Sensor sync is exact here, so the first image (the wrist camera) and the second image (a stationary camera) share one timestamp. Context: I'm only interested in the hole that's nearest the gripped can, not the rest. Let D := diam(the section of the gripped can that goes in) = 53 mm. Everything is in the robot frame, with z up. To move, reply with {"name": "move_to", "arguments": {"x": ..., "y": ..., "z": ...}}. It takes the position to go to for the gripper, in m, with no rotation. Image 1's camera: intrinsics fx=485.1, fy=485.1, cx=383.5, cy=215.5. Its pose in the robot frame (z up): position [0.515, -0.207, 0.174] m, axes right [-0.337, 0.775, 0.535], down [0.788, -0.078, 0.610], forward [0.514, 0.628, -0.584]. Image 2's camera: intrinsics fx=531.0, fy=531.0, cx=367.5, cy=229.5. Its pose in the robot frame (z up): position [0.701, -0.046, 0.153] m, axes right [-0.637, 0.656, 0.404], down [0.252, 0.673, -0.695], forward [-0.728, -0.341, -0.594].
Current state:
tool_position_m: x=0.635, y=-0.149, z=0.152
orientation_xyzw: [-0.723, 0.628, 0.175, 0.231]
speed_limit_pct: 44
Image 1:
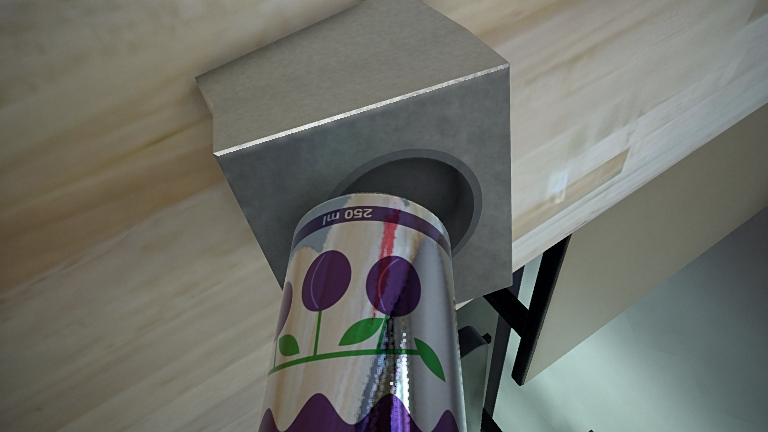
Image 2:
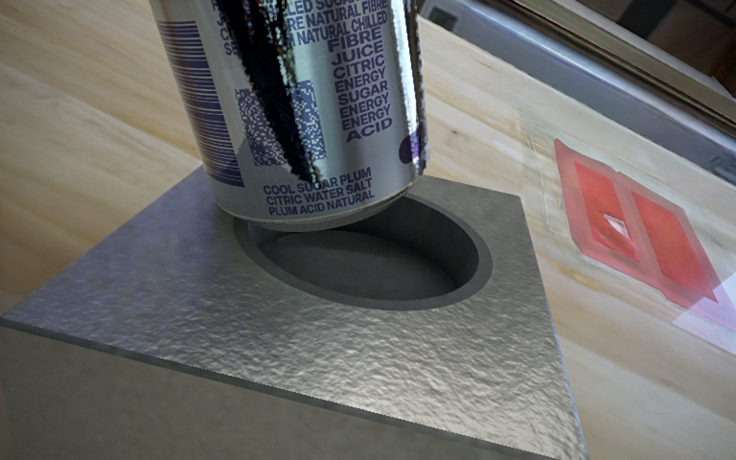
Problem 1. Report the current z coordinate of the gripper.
0.152

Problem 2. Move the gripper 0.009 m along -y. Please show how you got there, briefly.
Now at x=0.635, y=-0.149, z=0.152
Move by x=0.000, y=-0.009, z=0.000
x: 0.635 + 0.000 = 0.635
y: -0.149 - 0.009 = -0.158
z: 0.152 + 0.000 = 0.152
Answer: {"name": "move_to", "arguments": {"x": 0.635, "y": -0.158, "z": 0.152}}

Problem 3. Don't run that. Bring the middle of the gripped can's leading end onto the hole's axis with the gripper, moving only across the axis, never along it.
{"name": "move_to", "arguments": {"x": 0.633, "y": -0.136, "z": 0.156}}
